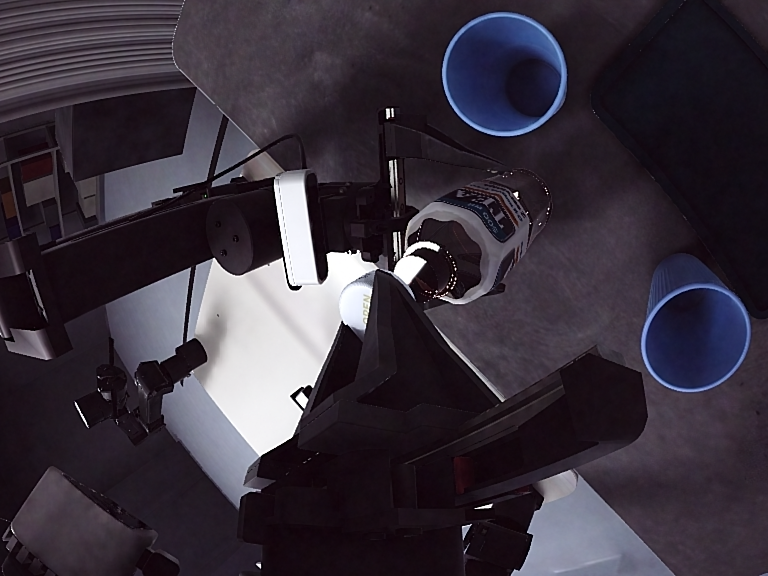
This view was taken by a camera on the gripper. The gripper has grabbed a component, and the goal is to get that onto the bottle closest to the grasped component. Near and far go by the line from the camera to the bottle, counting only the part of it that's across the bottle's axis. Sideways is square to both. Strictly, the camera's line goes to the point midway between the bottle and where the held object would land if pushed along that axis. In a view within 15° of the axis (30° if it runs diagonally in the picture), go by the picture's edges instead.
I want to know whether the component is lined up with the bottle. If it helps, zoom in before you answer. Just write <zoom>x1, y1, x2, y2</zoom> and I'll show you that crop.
<zoom>330, 220, 480, 370</zoom>
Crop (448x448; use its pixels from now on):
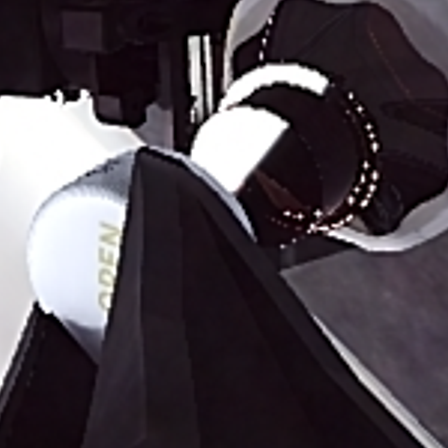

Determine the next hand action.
It's lined up and straight, so guide it straight on.

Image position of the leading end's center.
[170, 244]

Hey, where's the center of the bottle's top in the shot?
[254, 178]

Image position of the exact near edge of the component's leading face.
[235, 196]

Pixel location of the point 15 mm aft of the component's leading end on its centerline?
[108, 288]

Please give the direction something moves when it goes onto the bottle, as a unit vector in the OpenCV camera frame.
[0.55, -0.38, 0.75]

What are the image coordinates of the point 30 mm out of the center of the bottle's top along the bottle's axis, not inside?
[150, 255]

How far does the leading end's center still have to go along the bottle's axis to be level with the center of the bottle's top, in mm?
25.2 mm

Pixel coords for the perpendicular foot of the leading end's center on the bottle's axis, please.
[168, 241]

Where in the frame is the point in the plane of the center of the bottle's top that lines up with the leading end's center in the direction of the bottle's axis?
[255, 181]

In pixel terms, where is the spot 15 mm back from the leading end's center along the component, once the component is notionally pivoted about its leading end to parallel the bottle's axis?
[109, 289]
